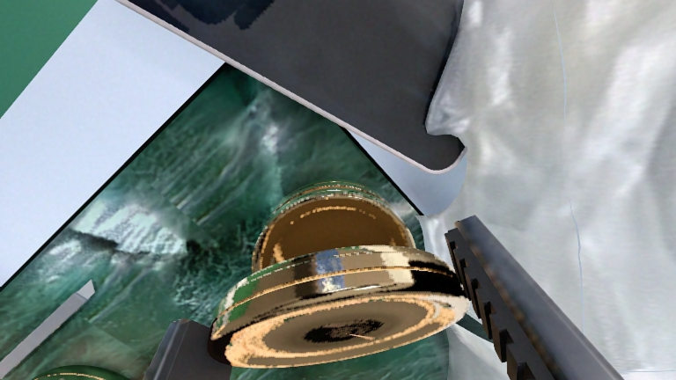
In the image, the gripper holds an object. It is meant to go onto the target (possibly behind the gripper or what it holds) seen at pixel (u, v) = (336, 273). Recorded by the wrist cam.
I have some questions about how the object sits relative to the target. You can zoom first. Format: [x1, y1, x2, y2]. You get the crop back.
[130, 10, 500, 380]
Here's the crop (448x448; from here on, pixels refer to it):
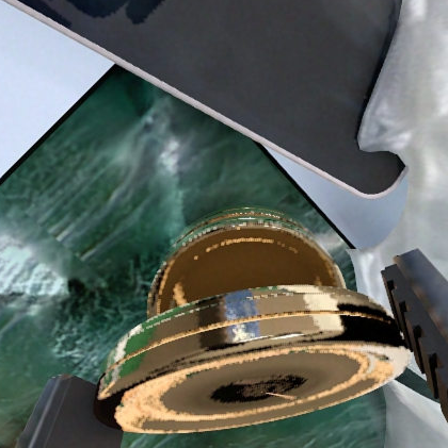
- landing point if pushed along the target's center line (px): [249, 300]
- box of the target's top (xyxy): [146, 223, 349, 396]

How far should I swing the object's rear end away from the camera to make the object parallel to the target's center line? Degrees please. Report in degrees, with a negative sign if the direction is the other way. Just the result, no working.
-29

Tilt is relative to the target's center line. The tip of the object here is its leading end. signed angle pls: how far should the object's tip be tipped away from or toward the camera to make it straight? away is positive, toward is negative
+29°
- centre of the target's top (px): [249, 318]
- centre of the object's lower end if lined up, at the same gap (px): [254, 375]
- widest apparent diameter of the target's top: 204 px
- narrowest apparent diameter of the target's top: 172 px

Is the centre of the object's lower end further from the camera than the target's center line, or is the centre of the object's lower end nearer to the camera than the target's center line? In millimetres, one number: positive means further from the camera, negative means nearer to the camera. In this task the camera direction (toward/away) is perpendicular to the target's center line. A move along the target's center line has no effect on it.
-8

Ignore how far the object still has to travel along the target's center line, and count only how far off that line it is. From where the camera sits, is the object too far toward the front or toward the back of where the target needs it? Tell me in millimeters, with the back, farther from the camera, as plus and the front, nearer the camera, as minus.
-8 mm
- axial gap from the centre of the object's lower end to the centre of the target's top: 25 mm
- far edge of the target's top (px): [256, 395]
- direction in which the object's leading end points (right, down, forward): [-0.15, -0.72, 0.68]
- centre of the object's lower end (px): [254, 354]

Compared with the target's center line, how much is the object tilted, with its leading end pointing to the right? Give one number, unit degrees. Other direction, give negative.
-3

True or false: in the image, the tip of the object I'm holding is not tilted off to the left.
False
